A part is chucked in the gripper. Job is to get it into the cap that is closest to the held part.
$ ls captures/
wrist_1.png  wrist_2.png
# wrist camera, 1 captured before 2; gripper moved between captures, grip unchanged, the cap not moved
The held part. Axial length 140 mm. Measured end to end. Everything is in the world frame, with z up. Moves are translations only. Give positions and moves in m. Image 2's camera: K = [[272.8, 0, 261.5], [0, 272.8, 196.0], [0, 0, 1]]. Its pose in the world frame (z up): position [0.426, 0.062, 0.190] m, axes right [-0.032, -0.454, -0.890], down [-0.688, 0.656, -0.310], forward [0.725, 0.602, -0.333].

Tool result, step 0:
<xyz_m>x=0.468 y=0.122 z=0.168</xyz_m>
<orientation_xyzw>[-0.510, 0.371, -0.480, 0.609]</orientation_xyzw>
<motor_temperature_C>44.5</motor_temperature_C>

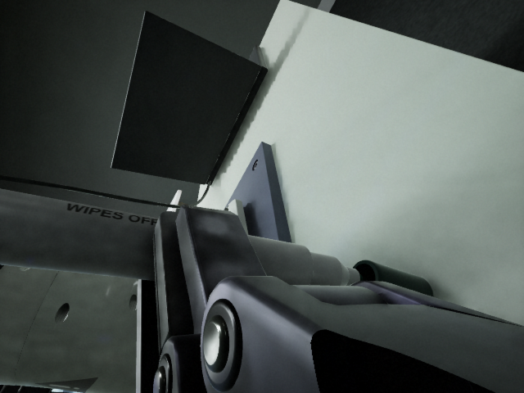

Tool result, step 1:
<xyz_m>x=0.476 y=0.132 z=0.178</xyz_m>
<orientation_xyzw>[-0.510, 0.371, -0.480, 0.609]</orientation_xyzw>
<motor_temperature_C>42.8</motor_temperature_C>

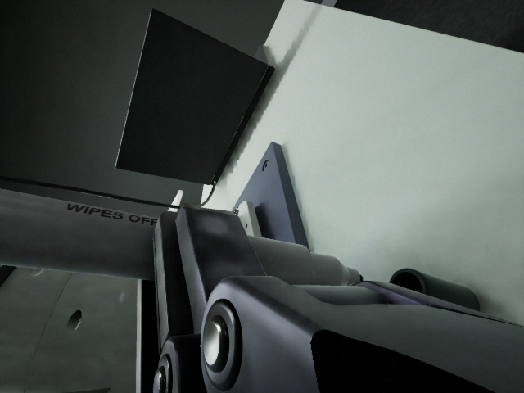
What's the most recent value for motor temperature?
42.8 C
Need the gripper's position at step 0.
x=0.468 y=0.122 z=0.168
